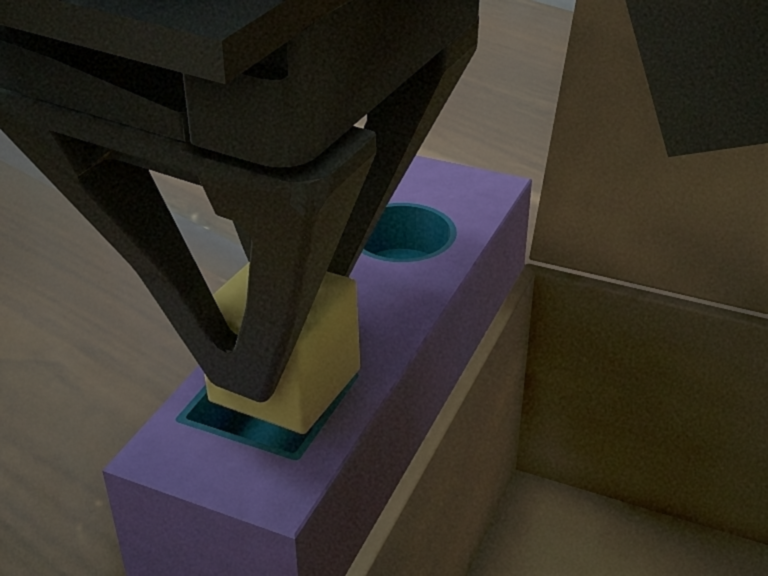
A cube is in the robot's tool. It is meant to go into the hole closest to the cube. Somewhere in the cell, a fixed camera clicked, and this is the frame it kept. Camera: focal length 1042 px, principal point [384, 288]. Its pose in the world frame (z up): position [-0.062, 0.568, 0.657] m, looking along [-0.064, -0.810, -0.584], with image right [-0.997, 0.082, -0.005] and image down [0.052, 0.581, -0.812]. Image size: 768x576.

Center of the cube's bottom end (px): [285, 385]
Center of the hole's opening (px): [269, 396]
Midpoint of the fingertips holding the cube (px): [270, 352]
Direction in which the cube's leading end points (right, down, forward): [0.02, 0.82, 0.57]
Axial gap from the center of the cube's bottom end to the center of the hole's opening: 3.6 mm
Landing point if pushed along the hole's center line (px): [286, 396]
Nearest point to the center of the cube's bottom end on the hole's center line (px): [268, 385]

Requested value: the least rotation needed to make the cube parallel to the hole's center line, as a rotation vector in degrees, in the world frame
[-1, -1, 0]

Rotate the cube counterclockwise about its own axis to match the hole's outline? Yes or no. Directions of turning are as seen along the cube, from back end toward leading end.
Yes

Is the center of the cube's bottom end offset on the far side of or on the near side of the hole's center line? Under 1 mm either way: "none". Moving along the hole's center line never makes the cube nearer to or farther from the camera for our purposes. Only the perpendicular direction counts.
none

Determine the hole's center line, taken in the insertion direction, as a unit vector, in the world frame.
[0.00, 0.00, -1.00]

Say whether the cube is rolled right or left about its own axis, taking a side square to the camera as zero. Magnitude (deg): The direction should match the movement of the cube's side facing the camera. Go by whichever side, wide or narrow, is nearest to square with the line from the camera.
Left, 36°

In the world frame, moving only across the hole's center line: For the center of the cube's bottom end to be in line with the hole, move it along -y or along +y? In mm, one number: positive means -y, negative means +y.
0.4
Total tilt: 1°
